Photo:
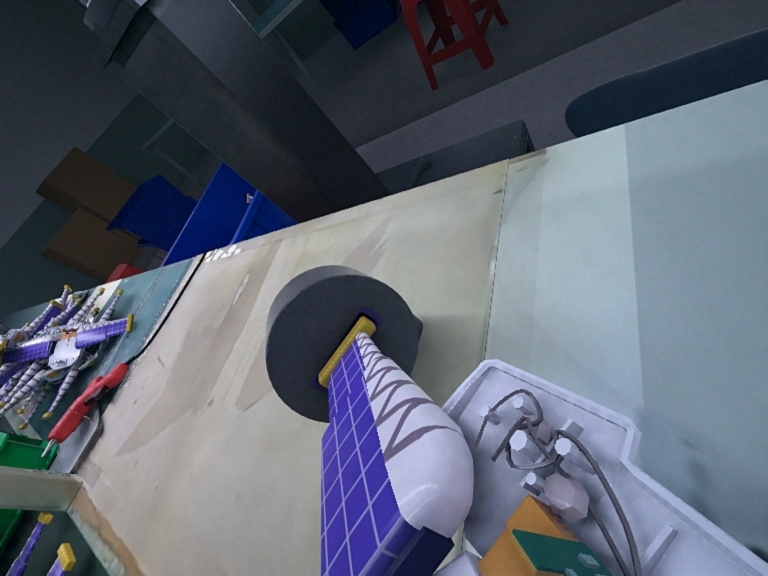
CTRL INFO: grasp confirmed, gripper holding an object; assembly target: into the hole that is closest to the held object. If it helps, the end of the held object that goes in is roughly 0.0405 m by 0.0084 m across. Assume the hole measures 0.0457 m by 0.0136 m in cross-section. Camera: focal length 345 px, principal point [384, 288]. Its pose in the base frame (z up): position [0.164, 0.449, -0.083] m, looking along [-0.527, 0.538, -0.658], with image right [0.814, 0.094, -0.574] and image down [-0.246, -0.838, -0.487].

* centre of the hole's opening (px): [347, 351]
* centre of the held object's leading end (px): [345, 348]
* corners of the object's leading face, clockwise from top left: [361, 314], [374, 322], [329, 382], [316, 375]
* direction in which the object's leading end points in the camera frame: [-0.22, -0.19, 0.96]
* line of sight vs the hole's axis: 24°
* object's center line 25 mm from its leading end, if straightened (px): [357, 366]
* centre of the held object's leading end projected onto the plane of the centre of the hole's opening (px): [344, 346]
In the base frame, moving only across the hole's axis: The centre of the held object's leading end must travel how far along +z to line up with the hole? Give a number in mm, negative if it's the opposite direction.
-3.3
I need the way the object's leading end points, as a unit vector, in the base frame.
[-0.64, 0.65, -0.41]
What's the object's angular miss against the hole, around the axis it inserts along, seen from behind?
2 degrees clockwise
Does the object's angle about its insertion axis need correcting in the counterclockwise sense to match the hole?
Yes.
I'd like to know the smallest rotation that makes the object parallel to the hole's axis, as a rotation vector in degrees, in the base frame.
[1, 4, 4]
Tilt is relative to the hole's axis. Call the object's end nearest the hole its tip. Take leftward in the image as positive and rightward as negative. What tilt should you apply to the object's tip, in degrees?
6°
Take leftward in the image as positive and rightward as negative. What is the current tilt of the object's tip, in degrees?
-6°
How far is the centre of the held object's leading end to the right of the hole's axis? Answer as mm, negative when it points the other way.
-1.9
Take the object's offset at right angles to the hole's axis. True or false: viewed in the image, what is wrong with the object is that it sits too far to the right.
False
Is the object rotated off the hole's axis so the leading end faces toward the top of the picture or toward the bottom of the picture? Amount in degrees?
1° up
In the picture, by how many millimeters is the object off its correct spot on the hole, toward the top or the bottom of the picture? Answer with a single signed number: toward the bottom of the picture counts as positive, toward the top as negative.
-3.2 mm
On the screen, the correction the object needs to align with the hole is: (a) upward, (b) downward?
(b) downward
